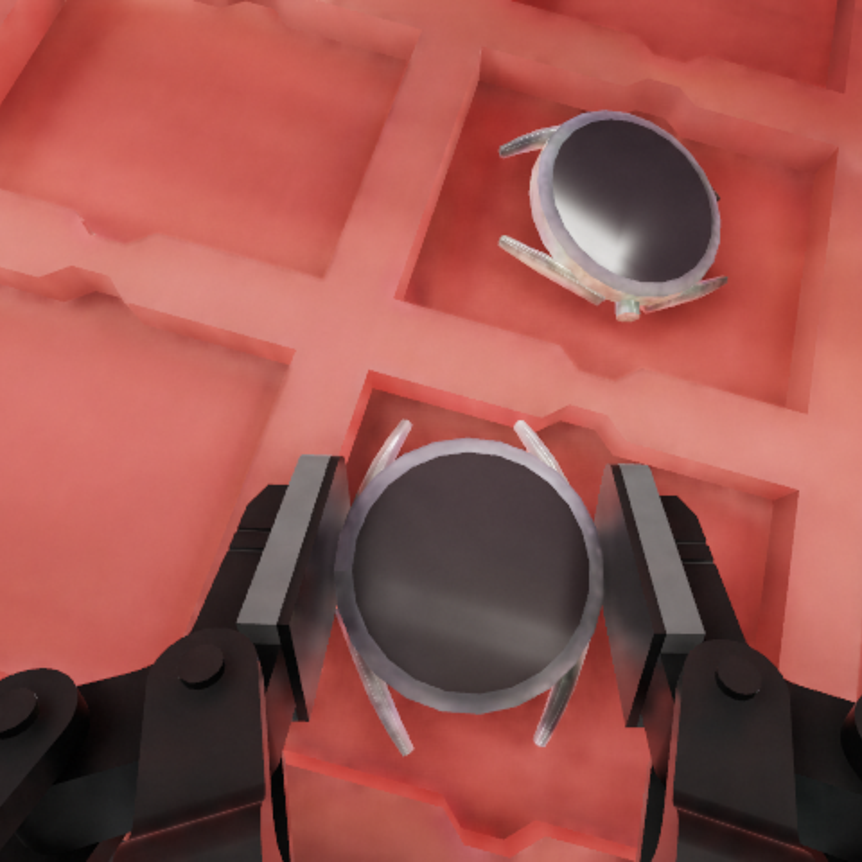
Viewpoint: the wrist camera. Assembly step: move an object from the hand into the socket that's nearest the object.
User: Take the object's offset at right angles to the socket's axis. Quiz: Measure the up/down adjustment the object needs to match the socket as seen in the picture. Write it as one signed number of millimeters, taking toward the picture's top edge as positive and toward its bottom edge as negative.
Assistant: -5.8 mm
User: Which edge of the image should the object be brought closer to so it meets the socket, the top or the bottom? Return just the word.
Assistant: bottom
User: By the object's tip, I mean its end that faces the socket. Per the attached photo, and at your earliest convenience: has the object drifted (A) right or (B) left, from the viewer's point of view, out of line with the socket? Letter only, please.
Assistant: B
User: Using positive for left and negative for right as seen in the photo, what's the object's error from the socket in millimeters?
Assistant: +14.4 mm
